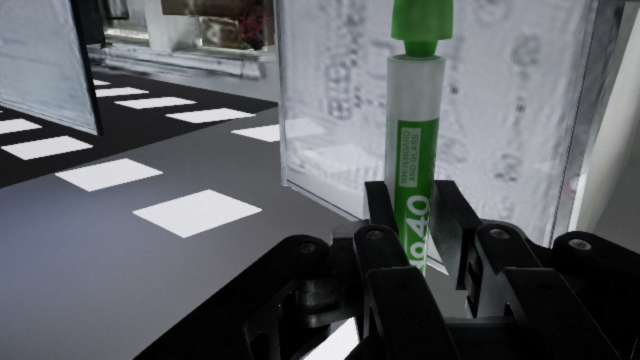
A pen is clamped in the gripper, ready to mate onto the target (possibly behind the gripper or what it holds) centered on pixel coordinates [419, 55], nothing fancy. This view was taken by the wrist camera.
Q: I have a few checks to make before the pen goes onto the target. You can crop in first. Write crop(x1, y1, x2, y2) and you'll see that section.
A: crop(380, 30, 500, 150)
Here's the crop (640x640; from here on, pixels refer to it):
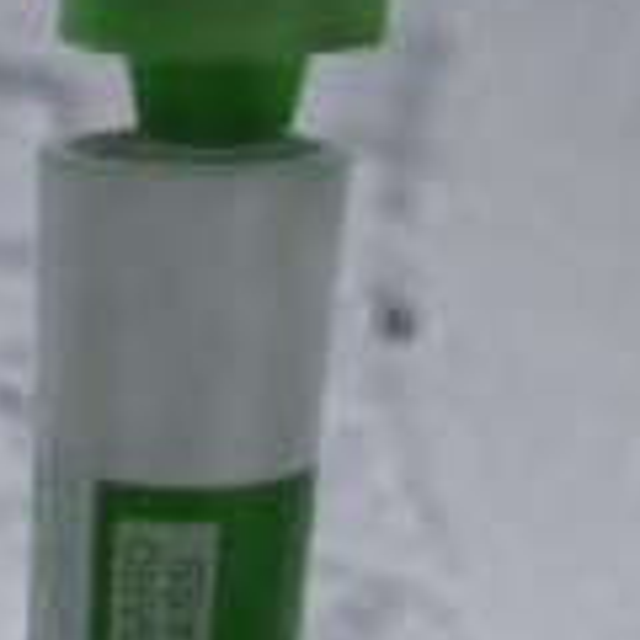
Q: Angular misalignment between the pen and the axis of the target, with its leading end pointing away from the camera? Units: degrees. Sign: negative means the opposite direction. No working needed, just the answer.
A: 0
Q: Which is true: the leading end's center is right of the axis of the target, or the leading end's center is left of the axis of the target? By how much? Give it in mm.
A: 1.1 mm left
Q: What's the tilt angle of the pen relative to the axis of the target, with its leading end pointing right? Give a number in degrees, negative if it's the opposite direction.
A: 0
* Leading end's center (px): (193, 145)
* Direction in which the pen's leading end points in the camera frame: [-0.02, -0.92, -0.39]
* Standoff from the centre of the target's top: 0.4 mm
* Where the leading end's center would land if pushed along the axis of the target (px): (194, 137)
